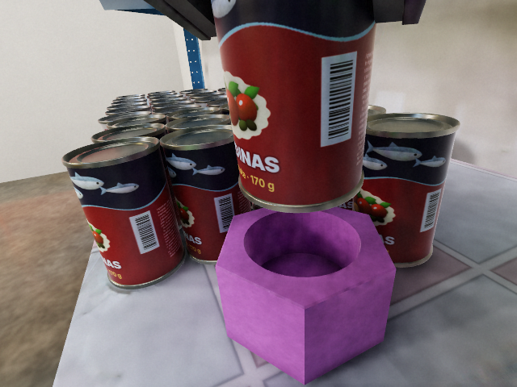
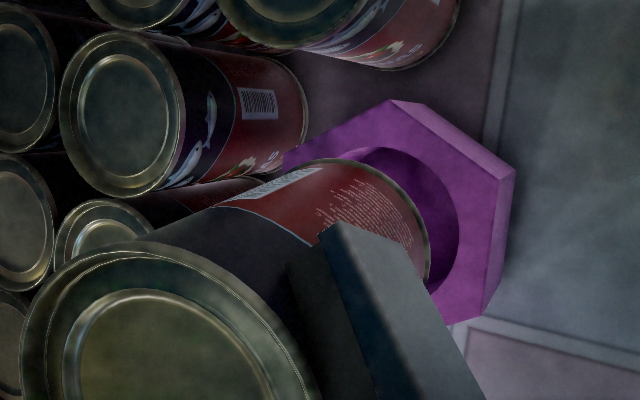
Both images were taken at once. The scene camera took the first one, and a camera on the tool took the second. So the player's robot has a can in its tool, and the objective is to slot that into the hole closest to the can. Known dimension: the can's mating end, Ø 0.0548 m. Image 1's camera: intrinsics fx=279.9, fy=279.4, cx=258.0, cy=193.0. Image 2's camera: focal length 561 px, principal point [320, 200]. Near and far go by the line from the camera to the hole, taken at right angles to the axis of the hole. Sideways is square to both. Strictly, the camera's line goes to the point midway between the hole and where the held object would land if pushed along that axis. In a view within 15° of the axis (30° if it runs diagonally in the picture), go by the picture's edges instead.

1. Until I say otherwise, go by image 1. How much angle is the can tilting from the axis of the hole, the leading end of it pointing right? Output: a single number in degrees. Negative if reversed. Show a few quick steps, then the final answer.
Leading end at [299, 177]
50 mm back along its center line: [295, 56]
If it were straight, that would be at [297, 54]
The difference has a component of 2.8 px left
At about 2.76 px/mm, that's 2.8 / 2.76 = 1.0 mm
Its tail end leans asin(1.0 / 50) = 1° that way, so its leading end points right
Answer: 1
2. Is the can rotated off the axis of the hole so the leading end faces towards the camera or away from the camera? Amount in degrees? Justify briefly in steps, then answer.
If it were straight, the can would be seen about 67° from end-on
It's seen about 60° from end-on
Its tail end leans 67 - 60 = 7° towards the camera, so its leading end points away from the camera
Answer: 7 degrees away
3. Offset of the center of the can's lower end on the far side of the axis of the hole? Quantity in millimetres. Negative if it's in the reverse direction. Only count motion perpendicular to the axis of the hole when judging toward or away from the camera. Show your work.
Image 1: leading end at [299, 177], hole at [300, 237]
Image 2: leading end at [337, 249], hole at [375, 229]
Let g be the gap along the axis, d the offset away from image 1's camera, and s the offset to the right in image 1
s ≈ -0.3 mm
In image 1 it looks 26.9 mm out along the axis: 0.82 g + 0.57 d = 26.9
In image 2 it looks 0.4 mm across the axis (down is positive): -0.91 d - 0.42 s = 0.4
Solving: g = 33.0 mm, d = -0.3 mm
Answer: -0.3
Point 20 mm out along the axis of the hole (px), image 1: [300, 202]
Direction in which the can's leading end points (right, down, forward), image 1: [0.11, 0.84, 0.54]
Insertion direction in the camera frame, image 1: [0.07, 0.90, 0.43]
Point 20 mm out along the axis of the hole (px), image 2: [353, 240]
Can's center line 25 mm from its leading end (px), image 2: [306, 278]
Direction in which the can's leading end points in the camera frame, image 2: [0.35, -0.21, 0.91]
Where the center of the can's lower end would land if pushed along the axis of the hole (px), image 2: [375, 231]
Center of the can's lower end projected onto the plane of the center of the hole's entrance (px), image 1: [299, 237]
